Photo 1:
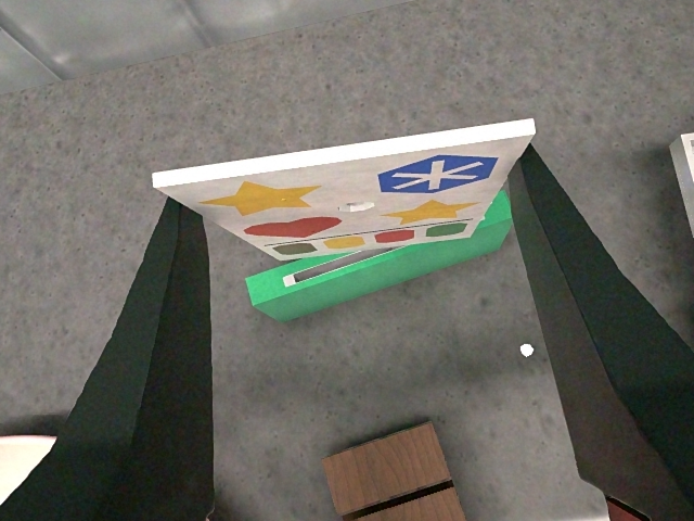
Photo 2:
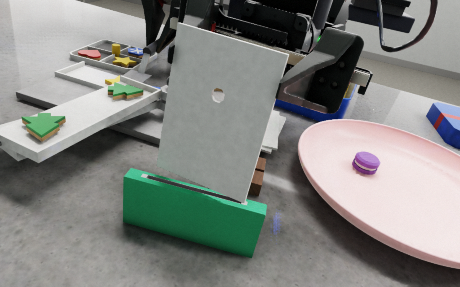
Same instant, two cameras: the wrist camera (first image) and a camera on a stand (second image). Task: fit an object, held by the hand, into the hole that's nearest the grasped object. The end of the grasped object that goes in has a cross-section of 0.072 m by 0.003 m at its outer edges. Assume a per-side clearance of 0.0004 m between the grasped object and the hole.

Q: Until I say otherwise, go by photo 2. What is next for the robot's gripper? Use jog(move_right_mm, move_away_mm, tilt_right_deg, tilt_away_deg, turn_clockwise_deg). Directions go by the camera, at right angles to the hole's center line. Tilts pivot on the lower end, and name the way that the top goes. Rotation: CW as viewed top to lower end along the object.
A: jog(-3.2, 1.0, -2, -6, -12)
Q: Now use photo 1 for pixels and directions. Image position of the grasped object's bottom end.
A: (373, 245)
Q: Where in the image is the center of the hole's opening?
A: (382, 248)
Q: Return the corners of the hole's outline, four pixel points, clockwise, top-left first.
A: (292, 274), (471, 213), (474, 222), (295, 283)
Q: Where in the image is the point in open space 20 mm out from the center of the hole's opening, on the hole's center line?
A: (379, 233)
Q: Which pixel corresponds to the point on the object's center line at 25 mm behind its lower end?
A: (368, 233)
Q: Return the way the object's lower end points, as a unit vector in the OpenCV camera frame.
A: [0.11, 0.14, 0.98]
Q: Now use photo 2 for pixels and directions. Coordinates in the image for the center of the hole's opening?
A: (193, 189)
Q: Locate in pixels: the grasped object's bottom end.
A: (199, 183)
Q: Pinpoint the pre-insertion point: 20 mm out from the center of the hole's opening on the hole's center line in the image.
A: (197, 167)
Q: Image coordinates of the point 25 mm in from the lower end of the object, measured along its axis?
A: (205, 153)
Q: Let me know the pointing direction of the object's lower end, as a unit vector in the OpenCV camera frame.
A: [-0.22, 0.88, 0.42]
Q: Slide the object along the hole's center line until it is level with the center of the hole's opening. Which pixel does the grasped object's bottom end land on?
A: (198, 190)
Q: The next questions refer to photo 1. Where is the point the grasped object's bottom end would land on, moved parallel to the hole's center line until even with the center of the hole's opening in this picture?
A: (374, 250)
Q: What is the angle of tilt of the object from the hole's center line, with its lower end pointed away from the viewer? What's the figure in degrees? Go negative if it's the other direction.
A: 7
